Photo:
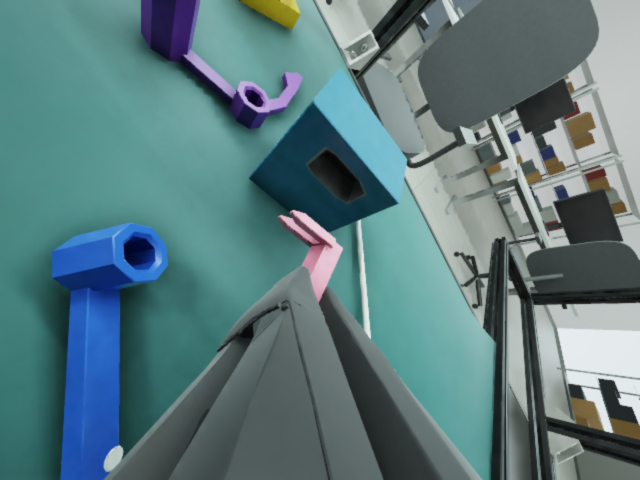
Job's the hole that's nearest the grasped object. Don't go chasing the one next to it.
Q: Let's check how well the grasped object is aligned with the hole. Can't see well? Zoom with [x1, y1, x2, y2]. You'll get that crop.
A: [200, 110, 380, 290]
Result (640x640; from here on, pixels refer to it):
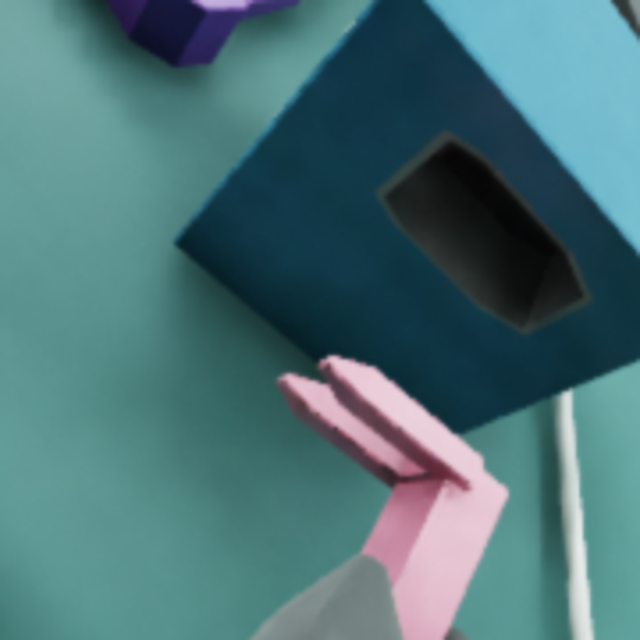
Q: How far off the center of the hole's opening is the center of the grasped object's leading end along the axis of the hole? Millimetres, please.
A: 34.1 mm
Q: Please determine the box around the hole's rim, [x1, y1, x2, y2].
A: [389, 146, 582, 325]
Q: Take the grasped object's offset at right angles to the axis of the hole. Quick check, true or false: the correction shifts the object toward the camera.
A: False
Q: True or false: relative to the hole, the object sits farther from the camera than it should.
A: False
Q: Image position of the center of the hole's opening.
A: (487, 245)
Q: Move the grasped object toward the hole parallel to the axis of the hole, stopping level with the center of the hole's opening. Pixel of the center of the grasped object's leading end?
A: (491, 232)
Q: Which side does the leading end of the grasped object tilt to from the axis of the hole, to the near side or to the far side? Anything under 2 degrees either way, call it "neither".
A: near side
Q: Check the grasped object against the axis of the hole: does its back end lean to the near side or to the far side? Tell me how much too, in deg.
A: 11.2 degrees to the far side
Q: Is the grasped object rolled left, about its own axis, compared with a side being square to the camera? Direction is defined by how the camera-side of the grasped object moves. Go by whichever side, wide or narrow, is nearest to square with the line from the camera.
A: no
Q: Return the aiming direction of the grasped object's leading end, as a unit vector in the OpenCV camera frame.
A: [0.42, -0.83, 0.38]
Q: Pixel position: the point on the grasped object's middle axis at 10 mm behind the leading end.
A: (358, 511)
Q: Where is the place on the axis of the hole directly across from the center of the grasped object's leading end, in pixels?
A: (399, 441)
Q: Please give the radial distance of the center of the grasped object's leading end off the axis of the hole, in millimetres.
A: 2.2
